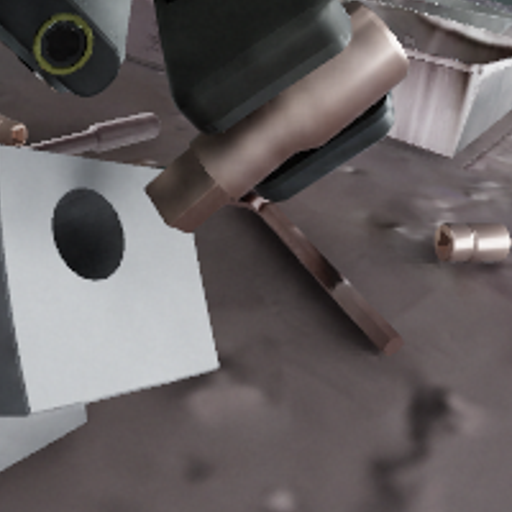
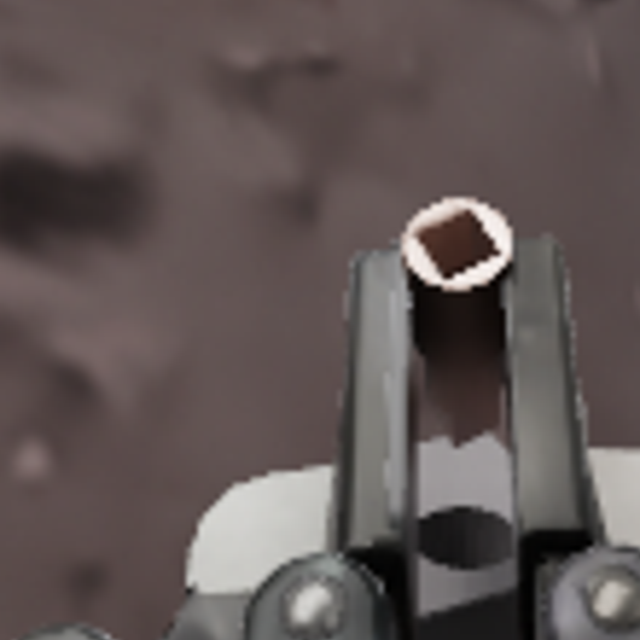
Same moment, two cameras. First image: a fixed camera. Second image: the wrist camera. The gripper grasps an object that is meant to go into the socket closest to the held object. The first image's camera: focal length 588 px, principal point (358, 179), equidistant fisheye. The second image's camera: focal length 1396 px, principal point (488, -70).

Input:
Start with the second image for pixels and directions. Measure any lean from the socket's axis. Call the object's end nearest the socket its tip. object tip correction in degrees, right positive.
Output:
-3
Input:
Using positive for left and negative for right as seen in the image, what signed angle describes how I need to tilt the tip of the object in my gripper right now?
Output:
3°
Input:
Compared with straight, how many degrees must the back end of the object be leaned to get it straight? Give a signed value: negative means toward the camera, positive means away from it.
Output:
+32°
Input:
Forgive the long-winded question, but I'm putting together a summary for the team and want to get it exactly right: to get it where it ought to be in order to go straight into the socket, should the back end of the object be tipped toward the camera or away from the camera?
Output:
Away
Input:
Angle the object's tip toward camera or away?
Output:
toward
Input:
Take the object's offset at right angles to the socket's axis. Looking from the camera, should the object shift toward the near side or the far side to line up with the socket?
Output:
Near side
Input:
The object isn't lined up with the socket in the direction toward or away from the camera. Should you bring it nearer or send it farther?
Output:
Nearer
